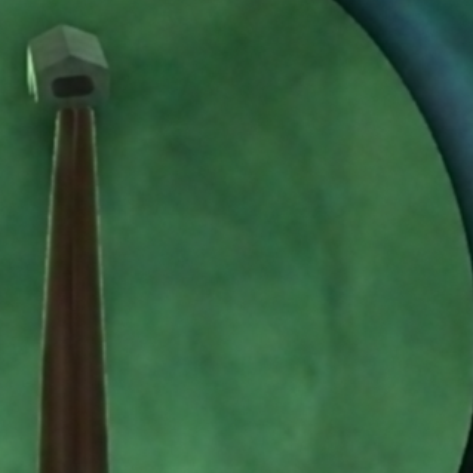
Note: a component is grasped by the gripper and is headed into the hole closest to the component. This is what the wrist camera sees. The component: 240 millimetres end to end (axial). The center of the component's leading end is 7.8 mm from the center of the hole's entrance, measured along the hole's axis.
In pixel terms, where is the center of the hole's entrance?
(72, 86)

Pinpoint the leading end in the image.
(75, 112)

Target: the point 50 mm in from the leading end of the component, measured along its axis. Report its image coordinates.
(73, 240)

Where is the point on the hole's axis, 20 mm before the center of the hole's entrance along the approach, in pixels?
(82, 124)

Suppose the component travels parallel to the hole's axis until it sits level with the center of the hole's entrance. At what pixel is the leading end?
(71, 98)

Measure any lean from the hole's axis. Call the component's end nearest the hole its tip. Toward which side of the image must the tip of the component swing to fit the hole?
Left

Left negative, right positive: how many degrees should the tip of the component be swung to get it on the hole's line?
-6°

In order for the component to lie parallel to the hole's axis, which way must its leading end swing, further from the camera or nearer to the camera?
Nearer

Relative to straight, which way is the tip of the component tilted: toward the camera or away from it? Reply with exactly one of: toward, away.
away

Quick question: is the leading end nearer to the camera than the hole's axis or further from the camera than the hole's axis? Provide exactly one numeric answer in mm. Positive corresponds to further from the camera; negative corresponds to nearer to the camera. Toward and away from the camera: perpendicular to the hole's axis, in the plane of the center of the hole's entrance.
3.7

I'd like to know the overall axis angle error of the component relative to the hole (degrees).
6 degrees
